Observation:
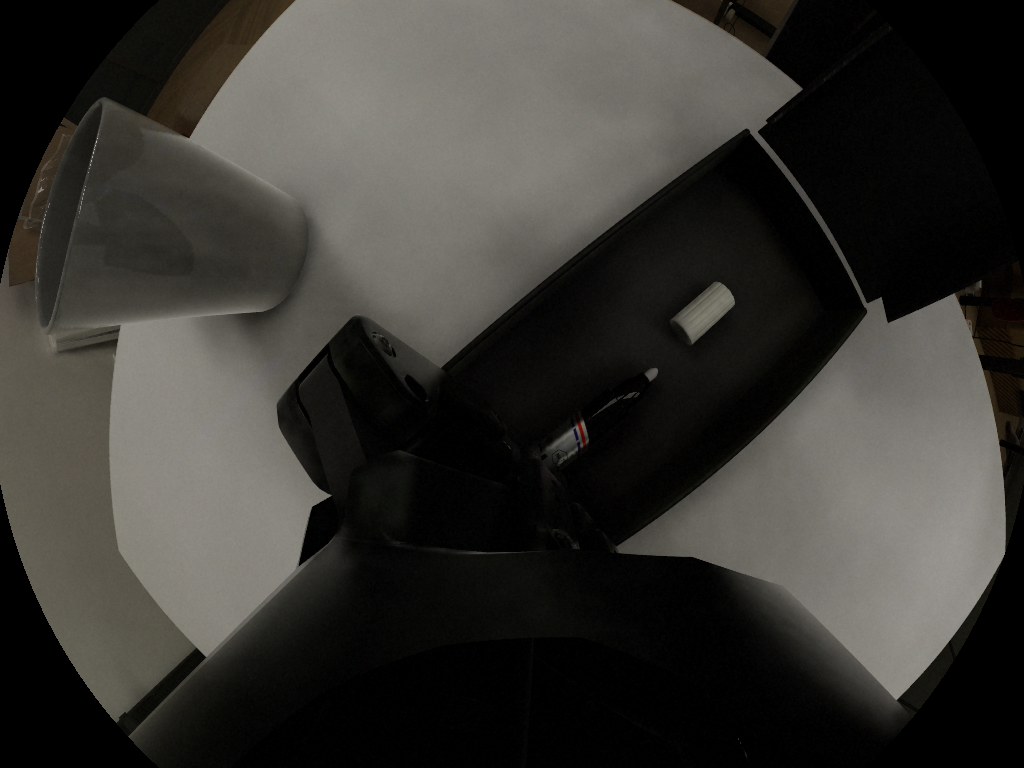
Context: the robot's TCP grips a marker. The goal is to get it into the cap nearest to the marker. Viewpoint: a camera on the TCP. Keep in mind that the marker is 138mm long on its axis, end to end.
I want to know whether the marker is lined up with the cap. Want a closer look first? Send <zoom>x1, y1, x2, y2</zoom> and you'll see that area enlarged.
<zoom>580, 270, 730, 420</zoom>
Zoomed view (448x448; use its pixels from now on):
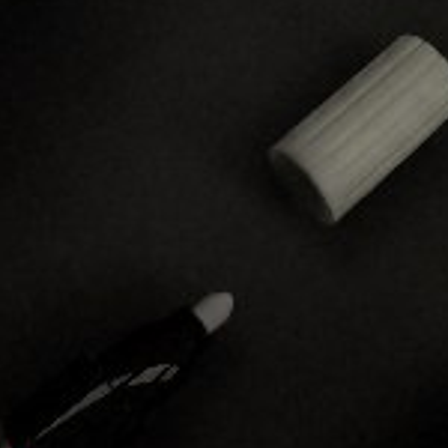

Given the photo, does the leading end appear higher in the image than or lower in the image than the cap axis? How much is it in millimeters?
5.1 mm lower

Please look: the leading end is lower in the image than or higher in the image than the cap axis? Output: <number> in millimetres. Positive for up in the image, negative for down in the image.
-5.1
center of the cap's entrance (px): (299, 188)
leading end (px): (231, 295)
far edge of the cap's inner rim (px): (291, 196)
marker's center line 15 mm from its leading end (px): (150, 364)
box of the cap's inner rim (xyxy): [271, 155, 327, 221]
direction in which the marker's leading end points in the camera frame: [0.75, -0.63, -0.18]
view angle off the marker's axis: 81°
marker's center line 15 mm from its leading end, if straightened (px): (149, 364)
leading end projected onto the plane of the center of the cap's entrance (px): (320, 218)
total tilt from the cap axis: 1°
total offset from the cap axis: 5.3 mm
